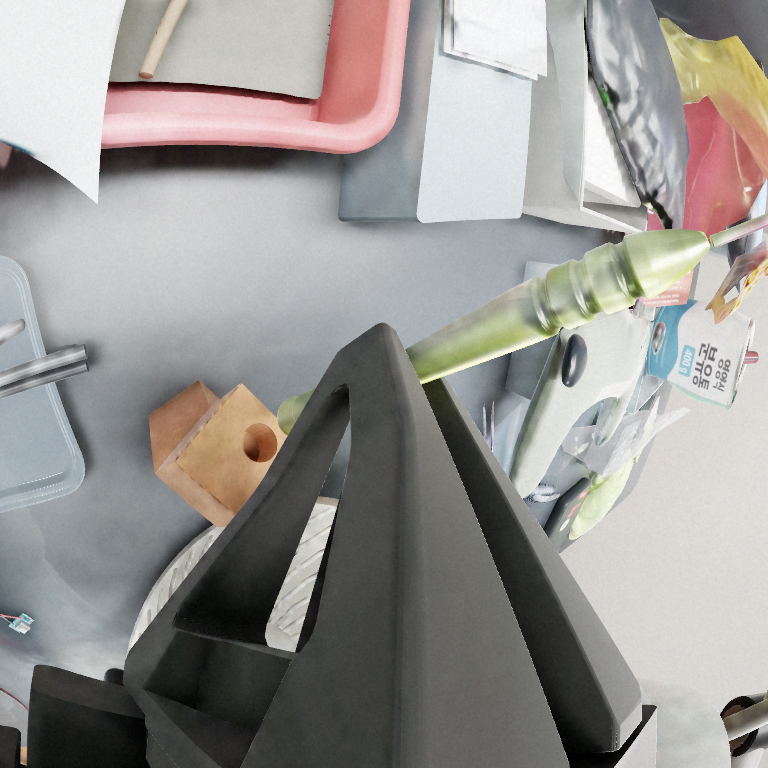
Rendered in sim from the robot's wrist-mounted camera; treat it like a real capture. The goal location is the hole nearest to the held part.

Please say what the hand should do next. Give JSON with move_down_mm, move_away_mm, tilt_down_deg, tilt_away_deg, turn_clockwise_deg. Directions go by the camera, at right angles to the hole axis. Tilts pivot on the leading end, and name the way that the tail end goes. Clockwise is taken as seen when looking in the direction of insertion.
{"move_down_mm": 2.3, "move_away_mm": -4.0, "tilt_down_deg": 0, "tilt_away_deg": -1, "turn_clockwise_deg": 0}
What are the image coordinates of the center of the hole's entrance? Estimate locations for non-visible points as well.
(259, 442)
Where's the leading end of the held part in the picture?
(291, 419)
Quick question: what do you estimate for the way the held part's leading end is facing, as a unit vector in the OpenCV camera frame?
[-0.69, 0.29, 0.66]
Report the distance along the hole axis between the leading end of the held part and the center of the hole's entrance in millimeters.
15.0 mm
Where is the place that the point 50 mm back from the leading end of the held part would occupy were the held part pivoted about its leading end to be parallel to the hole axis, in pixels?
(435, 353)
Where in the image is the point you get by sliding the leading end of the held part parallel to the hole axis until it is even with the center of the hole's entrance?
(267, 430)
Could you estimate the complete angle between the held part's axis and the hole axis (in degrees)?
1.0°
